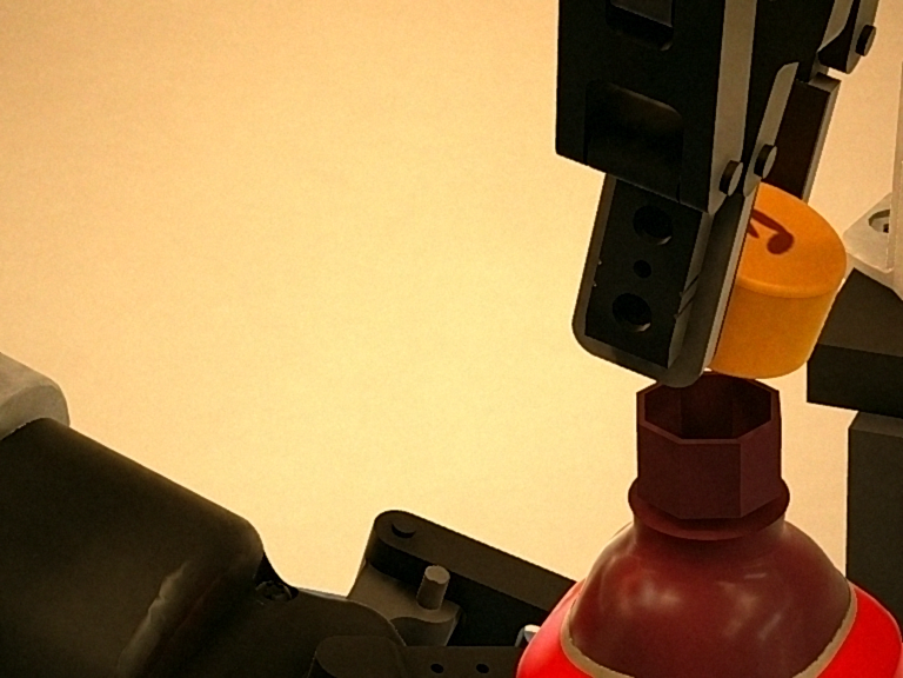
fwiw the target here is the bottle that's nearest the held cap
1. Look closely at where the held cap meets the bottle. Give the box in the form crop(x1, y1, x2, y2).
crop(510, 140, 880, 510)
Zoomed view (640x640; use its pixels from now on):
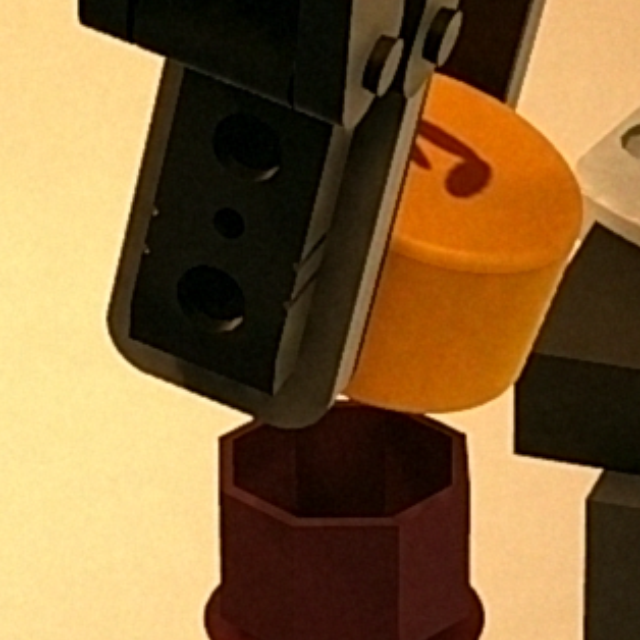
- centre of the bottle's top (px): [343, 461]
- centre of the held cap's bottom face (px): [366, 308]
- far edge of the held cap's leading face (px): [371, 215]
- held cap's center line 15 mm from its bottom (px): [422, 180]
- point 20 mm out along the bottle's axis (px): [342, 272]
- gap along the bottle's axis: 16.9 mm
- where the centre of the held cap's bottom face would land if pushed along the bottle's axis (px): [367, 467]
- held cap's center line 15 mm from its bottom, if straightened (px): [366, 163]
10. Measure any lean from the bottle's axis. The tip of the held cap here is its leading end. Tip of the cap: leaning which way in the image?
Left
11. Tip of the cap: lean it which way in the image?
Right
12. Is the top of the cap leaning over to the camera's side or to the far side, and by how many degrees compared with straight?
To the camera's side, 6 degrees.
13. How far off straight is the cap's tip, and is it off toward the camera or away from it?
6°, away from the camera
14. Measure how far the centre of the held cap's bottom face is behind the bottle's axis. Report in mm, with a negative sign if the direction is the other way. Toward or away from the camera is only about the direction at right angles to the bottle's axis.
-1.1
